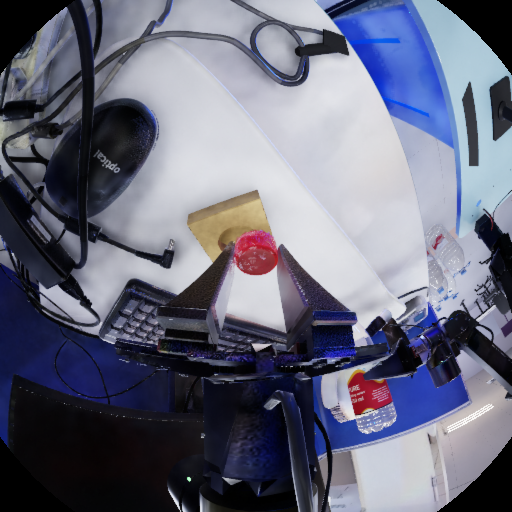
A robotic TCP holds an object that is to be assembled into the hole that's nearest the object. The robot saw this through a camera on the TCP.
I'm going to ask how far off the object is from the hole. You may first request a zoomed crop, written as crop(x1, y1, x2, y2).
crop(190, 170, 320, 300)
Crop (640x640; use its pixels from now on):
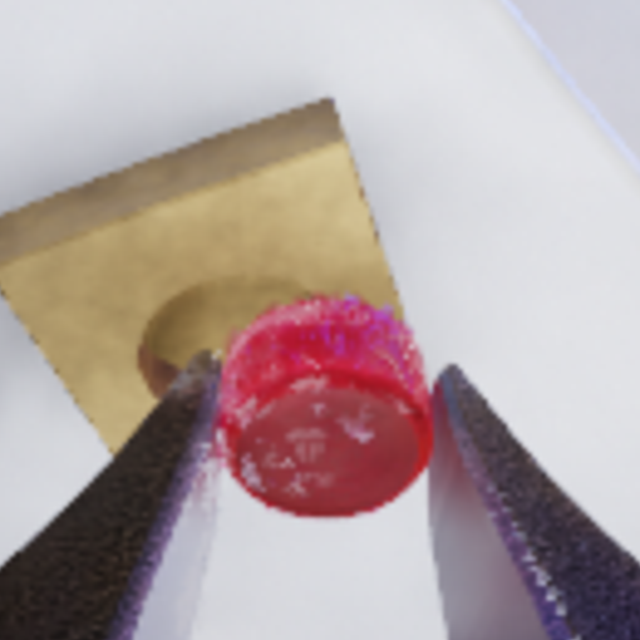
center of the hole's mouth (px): (238, 352)
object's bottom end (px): (321, 368)
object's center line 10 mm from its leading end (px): (322, 412)
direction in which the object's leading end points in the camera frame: [-0.02, -0.69, 0.72]
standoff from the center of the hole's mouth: 17.5 mm
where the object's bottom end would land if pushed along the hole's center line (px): (306, 296)
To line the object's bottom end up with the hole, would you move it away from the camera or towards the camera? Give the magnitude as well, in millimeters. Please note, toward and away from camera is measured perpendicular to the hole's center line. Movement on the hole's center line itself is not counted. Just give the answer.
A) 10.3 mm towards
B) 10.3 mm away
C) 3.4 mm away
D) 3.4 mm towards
B
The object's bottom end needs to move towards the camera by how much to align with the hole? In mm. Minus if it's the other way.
-10.3
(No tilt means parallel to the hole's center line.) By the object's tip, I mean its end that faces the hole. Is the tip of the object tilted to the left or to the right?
The tip is tilted to the right.
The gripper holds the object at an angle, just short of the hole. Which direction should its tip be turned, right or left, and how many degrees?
Left, 6 degrees
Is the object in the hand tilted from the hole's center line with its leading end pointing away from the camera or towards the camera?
away
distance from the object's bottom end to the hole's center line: 16.6 mm
